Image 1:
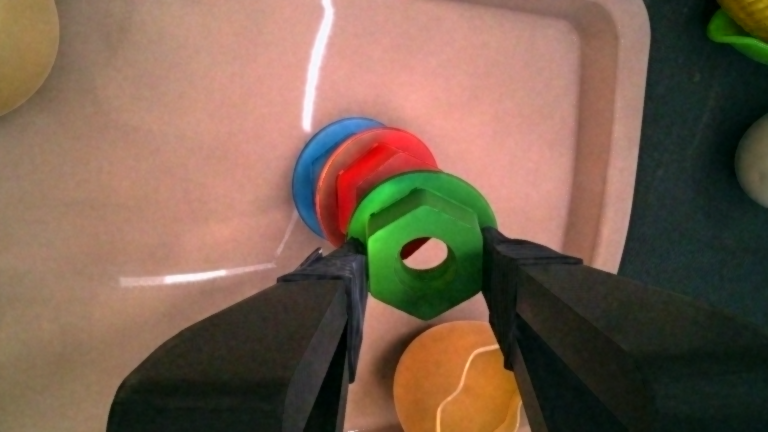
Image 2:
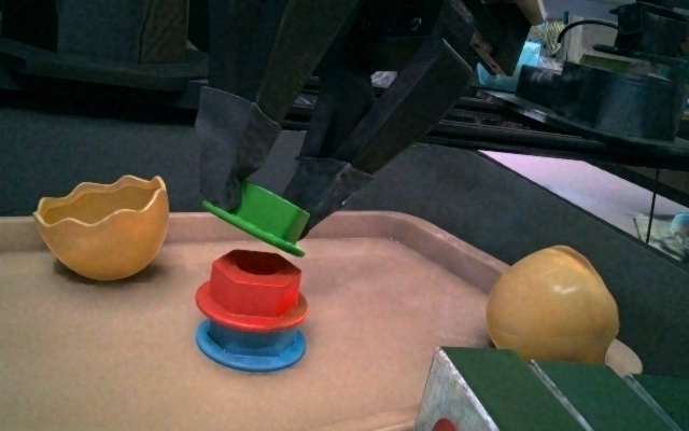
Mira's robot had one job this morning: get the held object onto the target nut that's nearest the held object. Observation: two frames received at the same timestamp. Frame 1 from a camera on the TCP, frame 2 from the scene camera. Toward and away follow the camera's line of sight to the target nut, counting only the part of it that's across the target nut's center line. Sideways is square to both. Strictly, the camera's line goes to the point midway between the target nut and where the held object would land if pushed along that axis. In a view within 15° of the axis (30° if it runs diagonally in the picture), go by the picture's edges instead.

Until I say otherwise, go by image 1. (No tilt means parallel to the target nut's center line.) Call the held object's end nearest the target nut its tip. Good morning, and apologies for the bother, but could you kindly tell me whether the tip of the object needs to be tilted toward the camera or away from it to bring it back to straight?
Toward
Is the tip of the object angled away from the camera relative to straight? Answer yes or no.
yes
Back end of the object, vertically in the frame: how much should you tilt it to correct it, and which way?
17.9°, up
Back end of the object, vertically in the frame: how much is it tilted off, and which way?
17.9°, down
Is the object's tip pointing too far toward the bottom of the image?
No
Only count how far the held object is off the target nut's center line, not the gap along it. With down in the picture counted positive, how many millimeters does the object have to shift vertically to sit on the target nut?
-4 mm
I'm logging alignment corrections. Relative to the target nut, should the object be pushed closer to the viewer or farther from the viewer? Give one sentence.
It should be pushed closer to the viewer.
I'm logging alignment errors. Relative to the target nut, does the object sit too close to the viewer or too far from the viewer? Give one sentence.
It sits too far from the viewer.
